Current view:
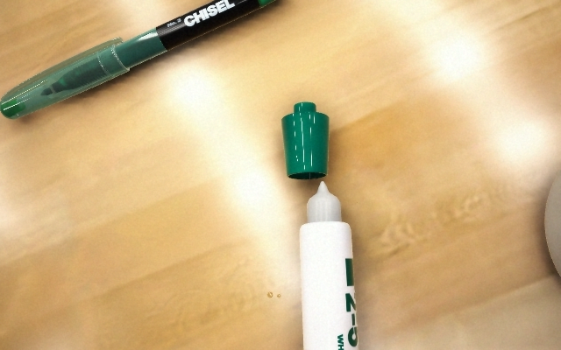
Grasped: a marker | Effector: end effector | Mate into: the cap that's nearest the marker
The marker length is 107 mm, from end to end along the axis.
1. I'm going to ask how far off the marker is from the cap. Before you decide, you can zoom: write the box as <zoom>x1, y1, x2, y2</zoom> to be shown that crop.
<zoom>220, 150, 390, 320</zoom>
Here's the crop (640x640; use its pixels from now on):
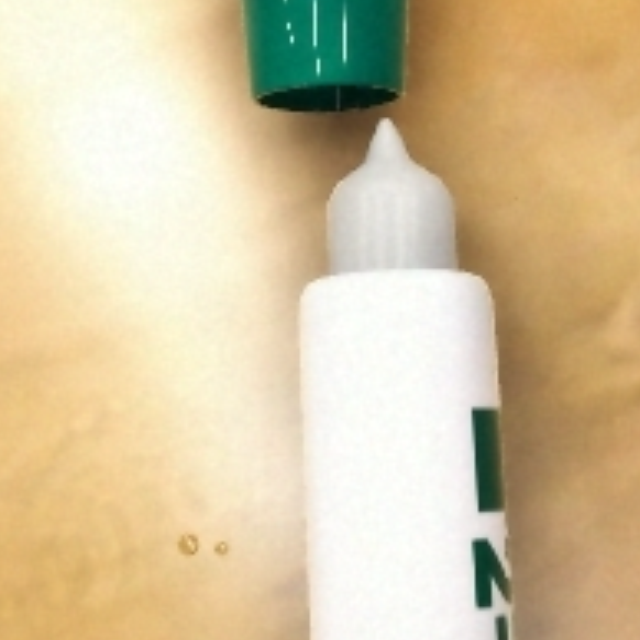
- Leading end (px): x=385, y=120
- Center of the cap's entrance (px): x=328, y=98
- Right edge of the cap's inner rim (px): x=398, y=96
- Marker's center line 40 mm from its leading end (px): x=408, y=562
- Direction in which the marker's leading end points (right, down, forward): [-0.03, -0.97, 0.23]
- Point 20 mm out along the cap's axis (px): x=335, y=303
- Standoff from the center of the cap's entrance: 0.003 m
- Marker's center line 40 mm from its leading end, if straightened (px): x=404, y=561
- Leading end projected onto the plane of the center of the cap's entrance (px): x=384, y=85
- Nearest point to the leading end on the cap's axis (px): x=329, y=132
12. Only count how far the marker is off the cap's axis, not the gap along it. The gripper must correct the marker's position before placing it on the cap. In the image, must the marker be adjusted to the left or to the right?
To the left
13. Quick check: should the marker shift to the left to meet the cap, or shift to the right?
It should shift to the left.
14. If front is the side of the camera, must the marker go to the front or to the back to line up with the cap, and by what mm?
To the back, 6 mm.
